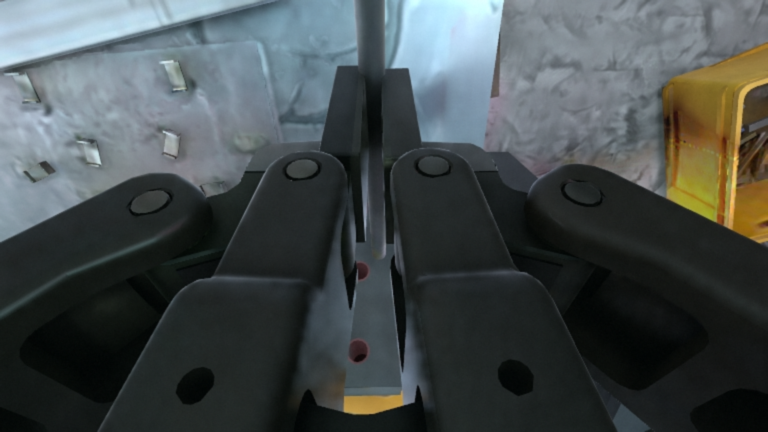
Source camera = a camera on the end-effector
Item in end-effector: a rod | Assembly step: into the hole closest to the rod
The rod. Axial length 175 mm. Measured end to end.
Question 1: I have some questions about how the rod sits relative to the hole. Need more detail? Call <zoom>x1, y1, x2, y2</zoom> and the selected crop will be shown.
<zoom>340, 210, 440, 310</zoom>
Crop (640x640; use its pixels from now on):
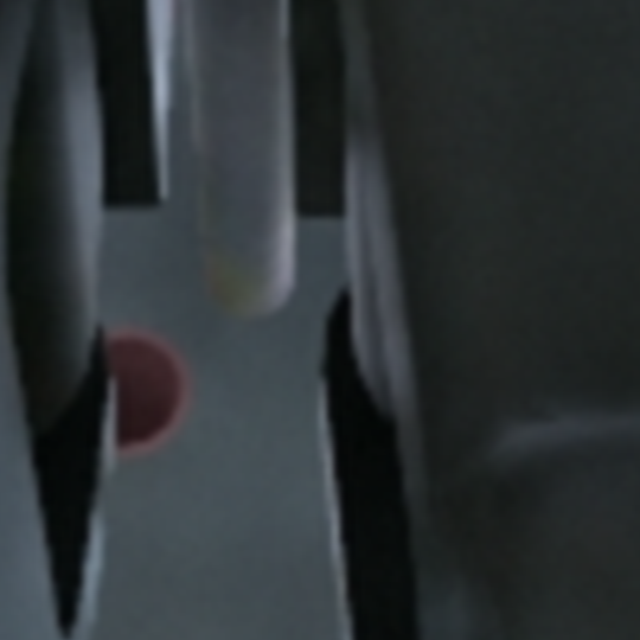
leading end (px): (249, 281)
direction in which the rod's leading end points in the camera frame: [0.01, 0.56, 0.83]
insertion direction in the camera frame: [0.01, 0.54, 0.84]
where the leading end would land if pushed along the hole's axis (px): (252, 351)
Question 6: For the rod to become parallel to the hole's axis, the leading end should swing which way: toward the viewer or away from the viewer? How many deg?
0.8° away
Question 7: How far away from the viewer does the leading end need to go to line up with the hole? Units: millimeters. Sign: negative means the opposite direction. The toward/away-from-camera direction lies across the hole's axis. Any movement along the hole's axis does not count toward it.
-2.0
